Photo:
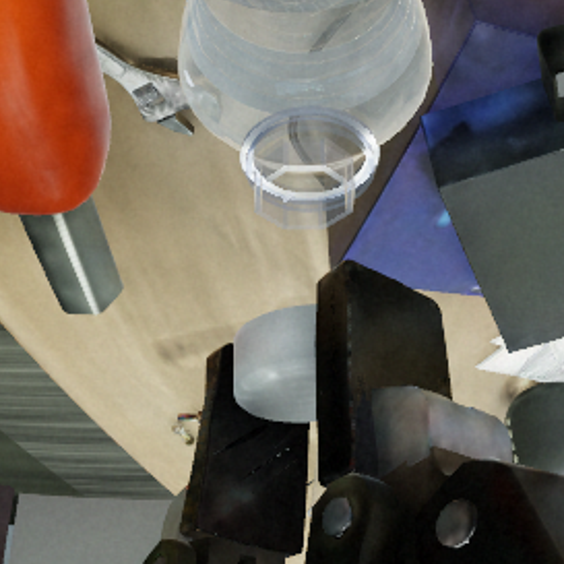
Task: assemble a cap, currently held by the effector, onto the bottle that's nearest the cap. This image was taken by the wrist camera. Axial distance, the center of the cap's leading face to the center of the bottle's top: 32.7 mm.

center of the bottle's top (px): (303, 199)
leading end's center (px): (309, 340)
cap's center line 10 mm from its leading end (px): (315, 391)
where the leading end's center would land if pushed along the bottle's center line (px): (304, 199)
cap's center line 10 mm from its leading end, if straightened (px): (310, 391)
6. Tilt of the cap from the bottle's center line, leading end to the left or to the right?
left
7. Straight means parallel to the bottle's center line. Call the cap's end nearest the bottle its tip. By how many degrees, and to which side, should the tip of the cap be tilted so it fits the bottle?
4° to the right
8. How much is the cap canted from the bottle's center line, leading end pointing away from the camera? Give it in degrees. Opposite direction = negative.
-2
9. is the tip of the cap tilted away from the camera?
no
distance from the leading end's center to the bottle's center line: 0 mm
